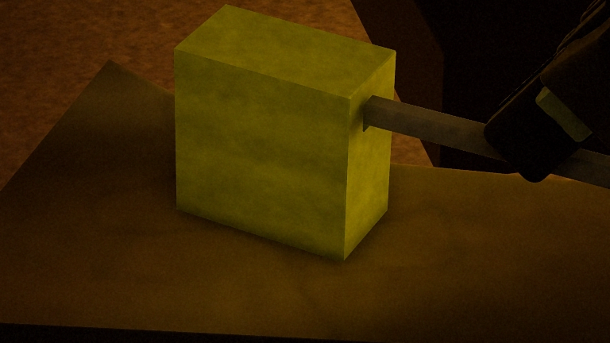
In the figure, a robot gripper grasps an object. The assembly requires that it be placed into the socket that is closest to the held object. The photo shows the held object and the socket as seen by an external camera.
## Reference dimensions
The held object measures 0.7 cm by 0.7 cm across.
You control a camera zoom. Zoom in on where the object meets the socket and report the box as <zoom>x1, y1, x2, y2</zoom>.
<zoom>300, 50, 450, 200</zoom>
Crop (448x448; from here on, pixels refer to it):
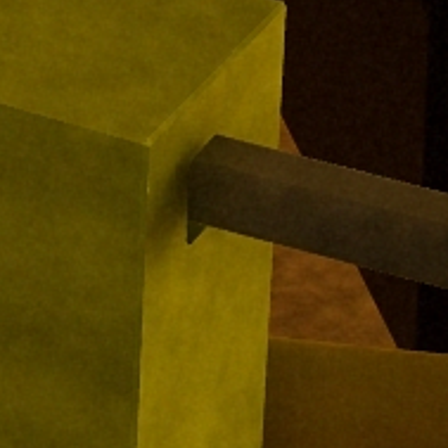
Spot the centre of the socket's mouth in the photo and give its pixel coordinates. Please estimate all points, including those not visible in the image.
(204, 198)
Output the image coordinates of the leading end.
(203, 177)
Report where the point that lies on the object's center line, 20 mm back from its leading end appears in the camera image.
(393, 227)
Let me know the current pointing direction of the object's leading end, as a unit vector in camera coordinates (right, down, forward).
[-0.89, -0.25, 0.38]
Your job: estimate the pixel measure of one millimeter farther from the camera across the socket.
3.6
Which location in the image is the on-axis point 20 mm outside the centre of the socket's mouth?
(391, 252)
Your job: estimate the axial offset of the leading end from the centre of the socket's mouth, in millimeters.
1 mm
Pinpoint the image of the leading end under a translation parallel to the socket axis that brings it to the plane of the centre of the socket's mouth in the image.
(190, 173)
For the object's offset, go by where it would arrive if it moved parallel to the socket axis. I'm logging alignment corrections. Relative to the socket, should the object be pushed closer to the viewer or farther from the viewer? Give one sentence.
It should be pushed farther from the viewer.
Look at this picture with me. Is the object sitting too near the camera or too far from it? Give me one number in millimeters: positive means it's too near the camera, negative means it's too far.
+6 mm
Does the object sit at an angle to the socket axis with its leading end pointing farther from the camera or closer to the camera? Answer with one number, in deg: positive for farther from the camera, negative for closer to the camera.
+1
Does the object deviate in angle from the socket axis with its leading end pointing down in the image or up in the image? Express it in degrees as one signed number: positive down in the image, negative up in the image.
+1
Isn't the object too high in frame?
Yes
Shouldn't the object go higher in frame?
No
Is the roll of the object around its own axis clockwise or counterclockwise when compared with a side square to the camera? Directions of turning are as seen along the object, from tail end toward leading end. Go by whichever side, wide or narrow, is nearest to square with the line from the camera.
Counterclockwise
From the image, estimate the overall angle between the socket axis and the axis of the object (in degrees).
1 deg
